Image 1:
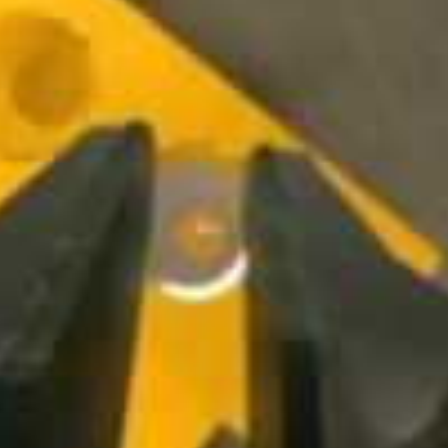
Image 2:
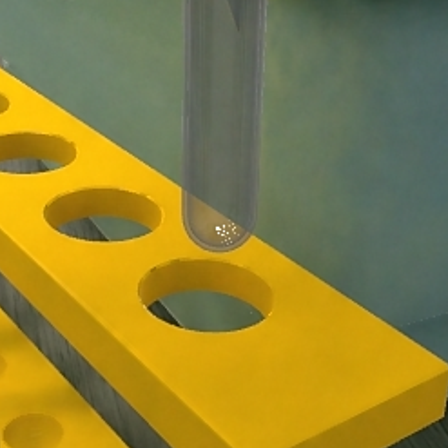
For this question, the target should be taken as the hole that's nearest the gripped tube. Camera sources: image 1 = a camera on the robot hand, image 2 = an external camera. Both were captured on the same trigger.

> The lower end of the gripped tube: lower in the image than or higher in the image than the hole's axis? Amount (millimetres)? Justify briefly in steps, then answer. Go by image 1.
Leading end at [203, 232], hole at [189, 217]
Gap along the axis ≈ 9.0 mm
Pushed straight in, it lands at [200, 227]
Its miss has a component of 9.8 px toward the bottom of the picture
Scale that way ≈ 7.01 px/mm
Offset = 9.8 / 7.01 = 1.4 mm
=> 1.4 mm lower

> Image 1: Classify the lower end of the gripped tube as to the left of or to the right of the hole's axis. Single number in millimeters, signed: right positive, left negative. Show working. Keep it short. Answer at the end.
Leading end at [203, 232], hole at [189, 217]
Gap along the axis ≈ 9.0 mm
Pushed straight in, it lands at [200, 227]
Its miss has a component of 10.5 px right
Scale that way ≈ 6.64 px/mm
Offset = 10.5 / 6.64 = 1.6 mm
=> 1.6

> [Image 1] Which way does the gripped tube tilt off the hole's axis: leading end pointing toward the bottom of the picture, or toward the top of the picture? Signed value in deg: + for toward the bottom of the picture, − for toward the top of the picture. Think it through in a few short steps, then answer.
Leading end at [203, 232]
50 mm back along its center line: [197, 230]
If it were straight, that would be at [231, 272]
The difference has a component of 41.7 px toward the top of the picture
At about 9.59 px/mm, that's 41.7 / 9.59 = 4.3 mm
Its back end leans asin(4.3 / 50) = 5° that way, so its leading end points toward the bottom of the picture
=> 5

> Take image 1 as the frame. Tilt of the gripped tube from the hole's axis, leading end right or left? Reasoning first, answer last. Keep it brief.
Leading end at [203, 232]
50 mm back along its center line: [197, 230]
If it were straight, that would be at [231, 272]
The difference has a component of 34.1 px left
At about 9.03 px/mm, that's 34.1 / 9.03 = 3.8 mm
Its back end leans asin(3.8 / 50) = 4° that way, so its leading end points right
=> right
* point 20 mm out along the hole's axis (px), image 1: [197, 228]
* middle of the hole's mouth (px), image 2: [207, 292]
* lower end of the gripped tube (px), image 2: [218, 249]
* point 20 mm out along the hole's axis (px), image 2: [216, 180]
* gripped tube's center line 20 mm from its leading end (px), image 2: [221, 124]
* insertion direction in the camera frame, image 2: [-0.05, 0.88, 0.47]
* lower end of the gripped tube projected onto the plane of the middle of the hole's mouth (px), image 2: [214, 298]

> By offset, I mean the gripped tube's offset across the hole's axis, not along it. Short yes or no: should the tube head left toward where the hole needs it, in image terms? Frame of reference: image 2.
Yes

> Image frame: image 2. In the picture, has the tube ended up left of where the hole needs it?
No
